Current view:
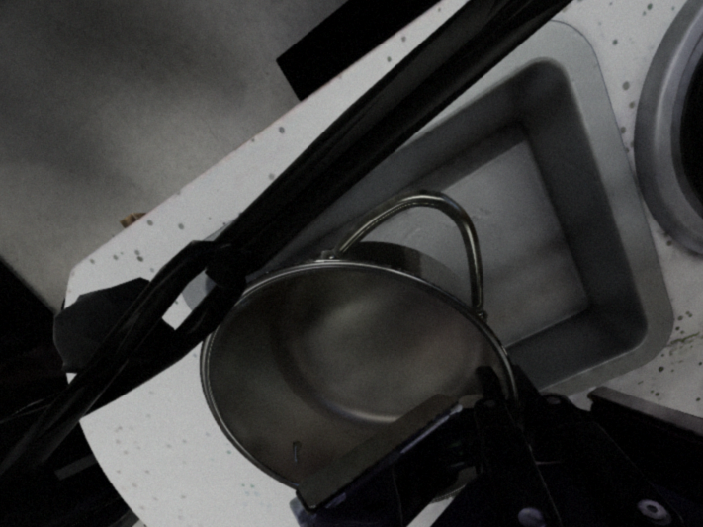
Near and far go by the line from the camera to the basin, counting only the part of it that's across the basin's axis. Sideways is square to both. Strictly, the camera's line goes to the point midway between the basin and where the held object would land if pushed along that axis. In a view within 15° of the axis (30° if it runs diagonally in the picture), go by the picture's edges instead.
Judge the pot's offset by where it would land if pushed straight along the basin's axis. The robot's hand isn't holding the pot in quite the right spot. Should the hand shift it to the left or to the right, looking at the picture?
It should shift it to the right.

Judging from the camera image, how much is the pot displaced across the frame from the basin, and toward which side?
14 mm toward the left

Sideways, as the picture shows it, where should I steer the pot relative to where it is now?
Further right

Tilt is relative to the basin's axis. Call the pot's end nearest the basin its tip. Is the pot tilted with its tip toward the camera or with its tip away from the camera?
It's tilted 9° with its tip toward the camera.

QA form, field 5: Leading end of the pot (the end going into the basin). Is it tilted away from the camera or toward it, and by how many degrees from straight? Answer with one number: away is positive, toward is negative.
-9°

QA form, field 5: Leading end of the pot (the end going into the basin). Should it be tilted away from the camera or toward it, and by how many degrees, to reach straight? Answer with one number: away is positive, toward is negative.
9°

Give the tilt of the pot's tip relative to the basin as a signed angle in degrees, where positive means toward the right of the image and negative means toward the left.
-4°

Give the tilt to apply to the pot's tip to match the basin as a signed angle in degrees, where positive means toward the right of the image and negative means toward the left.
+4°

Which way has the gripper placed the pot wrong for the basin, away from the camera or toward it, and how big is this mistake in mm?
Away from the camera, 22 mm.
